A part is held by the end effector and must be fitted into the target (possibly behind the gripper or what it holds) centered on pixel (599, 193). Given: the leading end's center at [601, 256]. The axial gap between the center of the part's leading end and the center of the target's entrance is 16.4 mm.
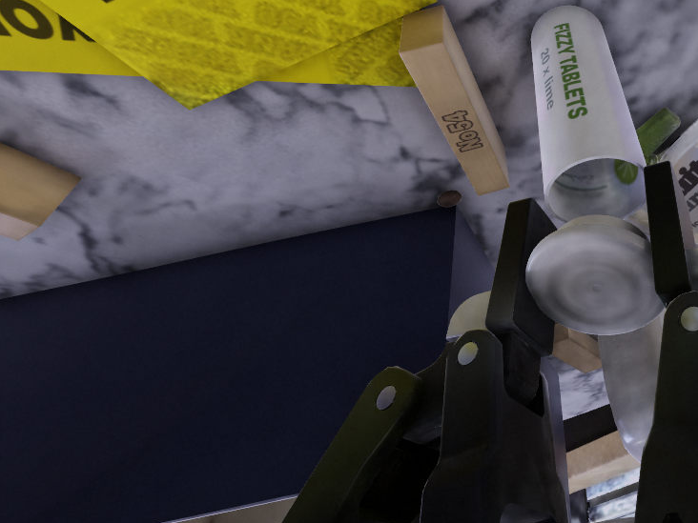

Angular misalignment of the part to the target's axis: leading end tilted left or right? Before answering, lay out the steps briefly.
Leading end at [601, 256]
10 mm back along its center line: [597, 285]
If it were straight, that would be at [608, 291]
The difference has a component of 9.2 px left
At about 4.14 px/mm, that's 9.2 / 4.14 = 2.2 mm
Its tail end leans asin(2.2 / 10) = 13° that way, so its leading end points right
Answer: Right
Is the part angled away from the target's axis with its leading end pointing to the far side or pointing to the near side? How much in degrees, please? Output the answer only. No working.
Far side, 16°
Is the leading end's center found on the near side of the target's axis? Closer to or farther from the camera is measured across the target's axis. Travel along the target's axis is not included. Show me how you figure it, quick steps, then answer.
Leading end at [601, 256], target at [599, 193]
Gap along the axis ≈ 16.4 mm
Pushed straight in, it lands at [592, 207]
Its miss has a component of 12.2 px to the far side
Scale that way ≈ 2.25 px/mm
Offset = 12.2 / 2.25 = 5.4 mm
Answer: No
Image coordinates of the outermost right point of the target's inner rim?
[648, 183]
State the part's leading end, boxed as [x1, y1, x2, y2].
[549, 214, 654, 294]
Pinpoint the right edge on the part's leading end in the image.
[654, 254]
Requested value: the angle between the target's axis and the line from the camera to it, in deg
50°
